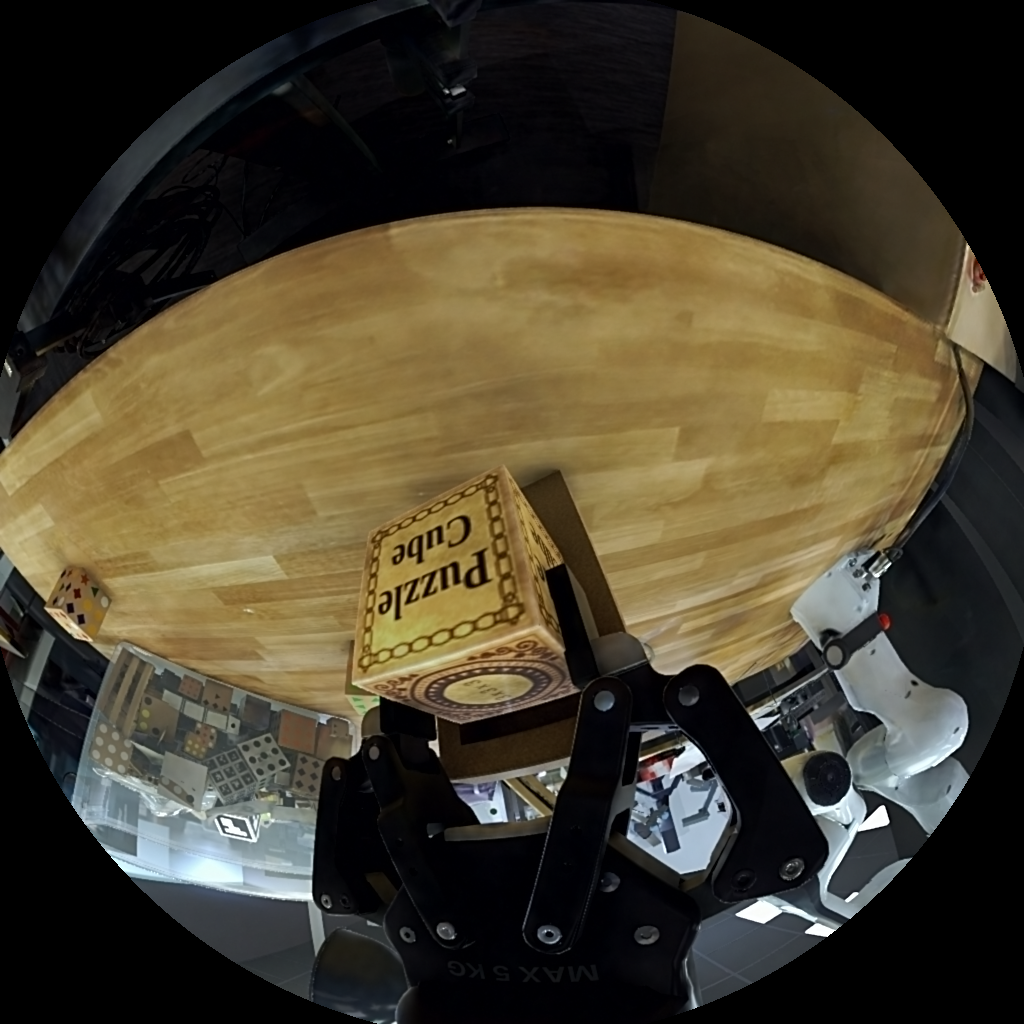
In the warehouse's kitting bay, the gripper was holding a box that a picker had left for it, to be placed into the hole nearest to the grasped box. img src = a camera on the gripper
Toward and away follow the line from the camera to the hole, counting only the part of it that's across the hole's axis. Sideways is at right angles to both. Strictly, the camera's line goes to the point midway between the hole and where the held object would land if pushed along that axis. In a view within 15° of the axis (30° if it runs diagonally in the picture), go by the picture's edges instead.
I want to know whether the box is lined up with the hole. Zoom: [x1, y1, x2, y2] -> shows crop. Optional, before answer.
[350, 510, 670, 830]
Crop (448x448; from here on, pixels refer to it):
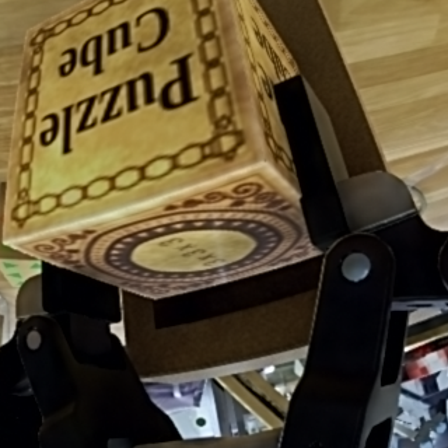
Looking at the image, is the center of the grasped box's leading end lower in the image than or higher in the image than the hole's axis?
Higher
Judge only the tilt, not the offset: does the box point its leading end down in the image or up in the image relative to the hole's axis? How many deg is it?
0 degrees
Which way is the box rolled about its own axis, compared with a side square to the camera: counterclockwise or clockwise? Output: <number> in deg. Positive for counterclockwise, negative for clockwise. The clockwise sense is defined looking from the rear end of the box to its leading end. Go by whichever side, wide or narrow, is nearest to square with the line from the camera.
-36
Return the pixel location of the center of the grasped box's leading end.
(229, 179)
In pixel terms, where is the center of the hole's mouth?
(228, 211)
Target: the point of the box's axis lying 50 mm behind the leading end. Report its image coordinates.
(131, 98)
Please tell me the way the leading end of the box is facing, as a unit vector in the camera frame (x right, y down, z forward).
[0.43, 0.61, 0.67]
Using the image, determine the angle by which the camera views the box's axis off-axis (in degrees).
33 degrees
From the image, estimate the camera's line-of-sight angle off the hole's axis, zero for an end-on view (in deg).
32 degrees
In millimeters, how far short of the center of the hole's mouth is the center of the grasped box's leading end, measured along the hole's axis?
11 mm
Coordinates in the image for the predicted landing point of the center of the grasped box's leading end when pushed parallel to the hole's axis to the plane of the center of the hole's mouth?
(244, 192)
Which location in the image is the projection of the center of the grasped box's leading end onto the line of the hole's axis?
(212, 200)
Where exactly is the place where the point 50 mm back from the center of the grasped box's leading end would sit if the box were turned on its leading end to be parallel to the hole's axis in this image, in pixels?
(130, 95)
